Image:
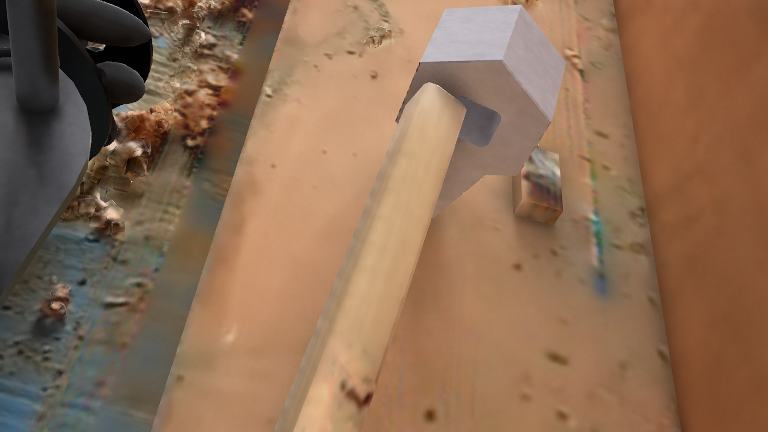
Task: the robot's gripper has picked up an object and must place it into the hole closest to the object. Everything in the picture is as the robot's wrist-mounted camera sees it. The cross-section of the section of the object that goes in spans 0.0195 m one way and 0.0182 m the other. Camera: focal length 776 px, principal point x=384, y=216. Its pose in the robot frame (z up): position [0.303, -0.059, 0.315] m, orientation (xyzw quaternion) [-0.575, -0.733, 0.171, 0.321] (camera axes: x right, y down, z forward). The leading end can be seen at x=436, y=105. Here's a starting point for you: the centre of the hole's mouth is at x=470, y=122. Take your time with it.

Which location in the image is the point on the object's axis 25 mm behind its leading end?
x=423, y=143
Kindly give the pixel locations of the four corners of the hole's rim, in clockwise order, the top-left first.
x=454, y=92, x=504, y=115, x=485, y=149, x=437, y=128
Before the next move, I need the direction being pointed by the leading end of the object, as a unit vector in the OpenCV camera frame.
[0.24, -0.64, 0.73]
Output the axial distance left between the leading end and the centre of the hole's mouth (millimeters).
5.6
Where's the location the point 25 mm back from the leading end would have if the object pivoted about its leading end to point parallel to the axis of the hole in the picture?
x=419, y=146
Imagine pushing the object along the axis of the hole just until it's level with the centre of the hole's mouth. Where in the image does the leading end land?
x=440, y=97
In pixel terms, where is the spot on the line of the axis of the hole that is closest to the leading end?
x=467, y=130
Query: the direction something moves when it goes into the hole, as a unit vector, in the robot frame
[-0.99, 0.17, 0.00]
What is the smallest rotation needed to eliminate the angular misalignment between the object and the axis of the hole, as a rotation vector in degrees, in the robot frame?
[1, 4, -2]
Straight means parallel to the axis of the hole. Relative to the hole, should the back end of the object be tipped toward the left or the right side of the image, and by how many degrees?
Toward the left side, 2 degrees
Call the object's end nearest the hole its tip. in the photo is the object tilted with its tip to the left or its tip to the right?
left
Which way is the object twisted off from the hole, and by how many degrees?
Clockwise, 16°
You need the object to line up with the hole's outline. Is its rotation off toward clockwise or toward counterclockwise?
It's off toward clockwise.
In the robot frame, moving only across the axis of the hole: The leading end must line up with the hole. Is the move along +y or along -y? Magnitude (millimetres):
14.4 mm +y
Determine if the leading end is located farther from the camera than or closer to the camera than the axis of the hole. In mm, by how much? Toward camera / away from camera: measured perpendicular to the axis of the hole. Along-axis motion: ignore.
5.9 mm closer
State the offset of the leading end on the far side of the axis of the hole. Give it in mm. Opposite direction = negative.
-5.9
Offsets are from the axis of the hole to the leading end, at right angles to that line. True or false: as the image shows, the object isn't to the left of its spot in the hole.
False
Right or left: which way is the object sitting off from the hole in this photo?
left
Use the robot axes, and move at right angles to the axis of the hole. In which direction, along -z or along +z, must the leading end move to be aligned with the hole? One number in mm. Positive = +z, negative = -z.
-5.1
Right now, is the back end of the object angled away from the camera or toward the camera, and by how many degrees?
Toward the camera, 4 degrees
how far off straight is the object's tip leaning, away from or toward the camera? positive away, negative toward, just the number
+4°
